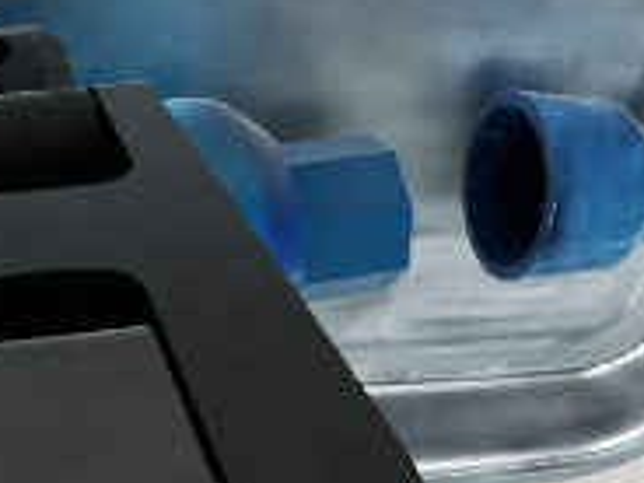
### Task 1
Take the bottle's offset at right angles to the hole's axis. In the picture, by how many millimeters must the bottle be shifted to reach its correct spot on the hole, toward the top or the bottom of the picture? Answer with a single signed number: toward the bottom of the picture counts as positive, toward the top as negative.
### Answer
-3.7 mm
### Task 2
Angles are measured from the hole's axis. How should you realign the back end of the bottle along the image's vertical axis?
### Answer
Tilt it up
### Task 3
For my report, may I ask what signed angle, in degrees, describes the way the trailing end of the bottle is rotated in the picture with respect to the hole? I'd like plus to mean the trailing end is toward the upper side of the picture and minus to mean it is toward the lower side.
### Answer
-8.6°
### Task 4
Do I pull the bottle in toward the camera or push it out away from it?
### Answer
Pull it in toward the camera, 4.3 mm.
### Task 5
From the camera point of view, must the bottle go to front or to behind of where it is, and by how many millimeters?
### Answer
To front, 4.3 mm
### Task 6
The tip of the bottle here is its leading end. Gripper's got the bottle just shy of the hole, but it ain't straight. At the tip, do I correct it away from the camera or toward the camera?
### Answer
Toward
